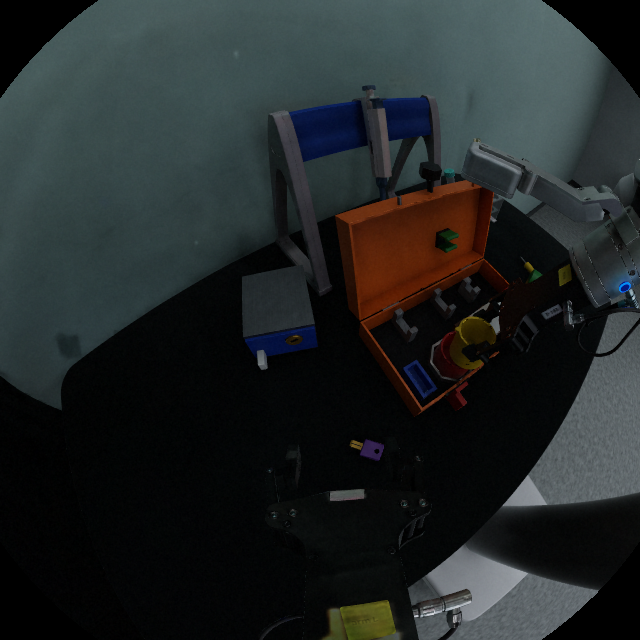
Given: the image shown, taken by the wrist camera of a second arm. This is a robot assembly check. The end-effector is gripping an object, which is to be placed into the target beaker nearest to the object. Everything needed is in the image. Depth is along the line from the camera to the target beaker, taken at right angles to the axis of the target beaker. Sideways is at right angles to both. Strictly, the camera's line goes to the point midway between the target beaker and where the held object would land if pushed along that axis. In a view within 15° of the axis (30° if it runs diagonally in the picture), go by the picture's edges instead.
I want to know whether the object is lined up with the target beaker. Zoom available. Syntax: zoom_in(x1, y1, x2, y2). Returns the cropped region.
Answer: zoom_in(420, 320, 520, 420)
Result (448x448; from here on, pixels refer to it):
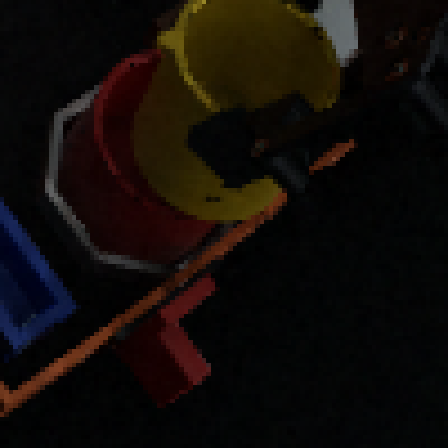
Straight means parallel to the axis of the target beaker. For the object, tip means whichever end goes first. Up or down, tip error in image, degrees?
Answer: Down 8.2°
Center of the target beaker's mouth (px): (179, 131)
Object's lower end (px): (210, 148)
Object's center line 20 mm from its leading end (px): (232, 107)
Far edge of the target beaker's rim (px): (223, 80)
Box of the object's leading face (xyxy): [131, 79, 285, 222]
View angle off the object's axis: 38.5 deg
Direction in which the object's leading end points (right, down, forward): [0.12, 0.64, 0.76]
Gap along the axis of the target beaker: 0.0147 m
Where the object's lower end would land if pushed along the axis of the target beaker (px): (190, 170)
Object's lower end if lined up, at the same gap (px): (198, 108)
